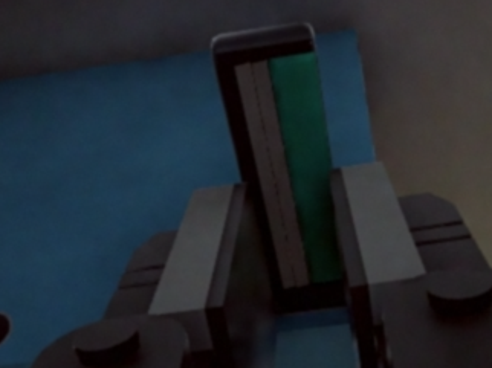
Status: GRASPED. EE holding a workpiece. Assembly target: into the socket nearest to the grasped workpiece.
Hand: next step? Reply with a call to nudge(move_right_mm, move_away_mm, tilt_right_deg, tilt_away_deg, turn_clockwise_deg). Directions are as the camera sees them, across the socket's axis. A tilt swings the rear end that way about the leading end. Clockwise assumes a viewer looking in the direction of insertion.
nudge(-0.1, -0.3, -1, -8, 1)

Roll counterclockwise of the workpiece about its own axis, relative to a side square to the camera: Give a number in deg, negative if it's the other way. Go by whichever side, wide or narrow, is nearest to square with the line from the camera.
-4

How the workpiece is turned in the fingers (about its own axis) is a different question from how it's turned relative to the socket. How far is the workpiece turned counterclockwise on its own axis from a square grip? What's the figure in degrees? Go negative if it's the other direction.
-1
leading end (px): (308, 285)
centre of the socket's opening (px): (309, 291)
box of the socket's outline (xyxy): [264, 269, 355, 314]
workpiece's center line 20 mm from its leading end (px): (287, 172)
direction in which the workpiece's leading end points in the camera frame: [0.14, 0.69, 0.71]
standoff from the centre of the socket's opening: 1 mm
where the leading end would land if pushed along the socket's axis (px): (309, 289)
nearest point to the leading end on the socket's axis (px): (308, 287)
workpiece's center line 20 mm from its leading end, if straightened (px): (287, 187)
